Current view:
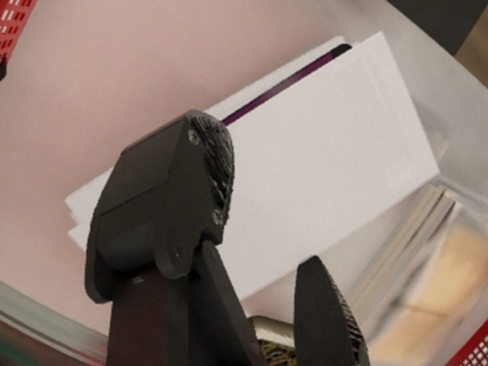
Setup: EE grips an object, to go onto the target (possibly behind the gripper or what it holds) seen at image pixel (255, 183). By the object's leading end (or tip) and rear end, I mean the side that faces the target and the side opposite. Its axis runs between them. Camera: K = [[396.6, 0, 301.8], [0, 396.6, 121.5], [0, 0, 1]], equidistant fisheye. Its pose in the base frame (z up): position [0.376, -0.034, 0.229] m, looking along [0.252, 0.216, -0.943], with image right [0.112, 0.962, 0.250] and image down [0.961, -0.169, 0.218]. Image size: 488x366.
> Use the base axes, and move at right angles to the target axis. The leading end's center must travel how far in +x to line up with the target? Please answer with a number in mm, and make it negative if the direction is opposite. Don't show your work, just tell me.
-4.6

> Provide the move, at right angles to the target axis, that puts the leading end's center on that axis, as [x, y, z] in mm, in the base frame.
[-4.6, -1.5, 0.0]

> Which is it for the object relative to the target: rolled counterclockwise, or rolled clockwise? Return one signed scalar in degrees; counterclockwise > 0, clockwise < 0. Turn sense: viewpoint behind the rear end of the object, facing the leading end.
0

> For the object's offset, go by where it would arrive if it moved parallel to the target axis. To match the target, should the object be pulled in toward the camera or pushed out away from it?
Pulled in

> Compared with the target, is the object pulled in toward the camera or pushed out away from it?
Pushed out

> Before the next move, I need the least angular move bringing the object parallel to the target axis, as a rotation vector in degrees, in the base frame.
[1, -7, 0]

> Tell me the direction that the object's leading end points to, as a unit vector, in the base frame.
[-0.12, -0.02, -0.99]

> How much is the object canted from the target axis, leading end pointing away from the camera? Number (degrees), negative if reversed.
-7

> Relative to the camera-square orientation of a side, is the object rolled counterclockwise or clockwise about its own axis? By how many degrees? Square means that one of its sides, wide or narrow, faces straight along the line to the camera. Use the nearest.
Counterclockwise, 13°
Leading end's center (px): (264, 205)
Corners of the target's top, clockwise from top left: (90, 209), (349, 38), (408, 153), (177, 304)
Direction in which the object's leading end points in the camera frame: [-0.28, -0.33, 0.90]
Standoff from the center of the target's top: 18.0 mm
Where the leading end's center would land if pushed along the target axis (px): (259, 190)
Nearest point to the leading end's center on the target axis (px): (260, 197)
